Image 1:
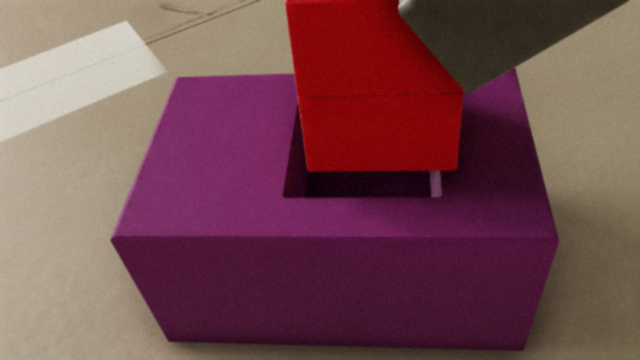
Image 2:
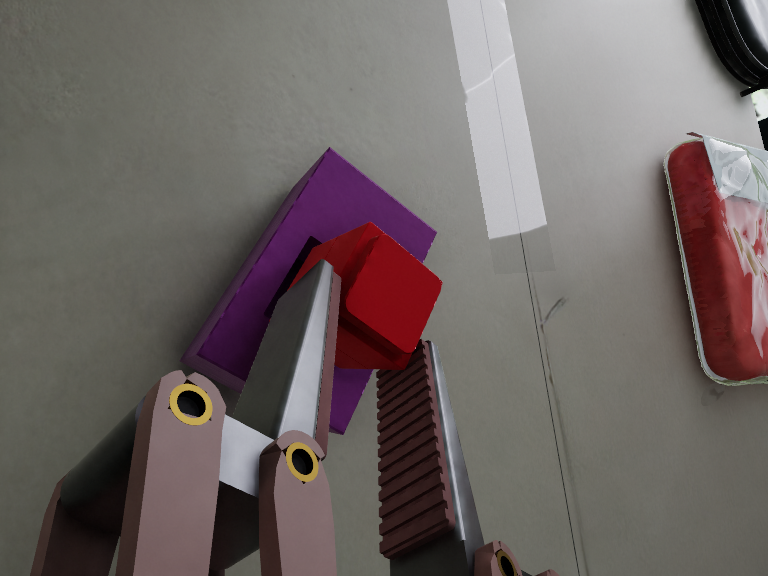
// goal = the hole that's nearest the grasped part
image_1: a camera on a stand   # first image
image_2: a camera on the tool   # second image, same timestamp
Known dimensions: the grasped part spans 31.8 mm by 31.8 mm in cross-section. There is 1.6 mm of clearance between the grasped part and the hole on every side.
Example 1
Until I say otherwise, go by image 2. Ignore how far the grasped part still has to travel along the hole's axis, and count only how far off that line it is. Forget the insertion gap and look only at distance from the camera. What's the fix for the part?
Move it away from the camera.

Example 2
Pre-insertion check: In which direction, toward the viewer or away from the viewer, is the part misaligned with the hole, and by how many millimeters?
Toward the viewer, 3.5 mm

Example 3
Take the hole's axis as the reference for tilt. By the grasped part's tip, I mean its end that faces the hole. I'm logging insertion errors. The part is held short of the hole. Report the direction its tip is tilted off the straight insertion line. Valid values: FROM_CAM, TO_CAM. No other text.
TO_CAM

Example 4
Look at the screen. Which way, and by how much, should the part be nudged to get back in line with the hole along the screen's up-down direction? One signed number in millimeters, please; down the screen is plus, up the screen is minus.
-3.0 mm

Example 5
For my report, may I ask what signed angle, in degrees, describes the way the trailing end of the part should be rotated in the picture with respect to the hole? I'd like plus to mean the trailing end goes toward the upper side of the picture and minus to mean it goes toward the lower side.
+4°

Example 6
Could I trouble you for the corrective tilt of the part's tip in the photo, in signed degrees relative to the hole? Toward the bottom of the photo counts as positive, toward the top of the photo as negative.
+4°
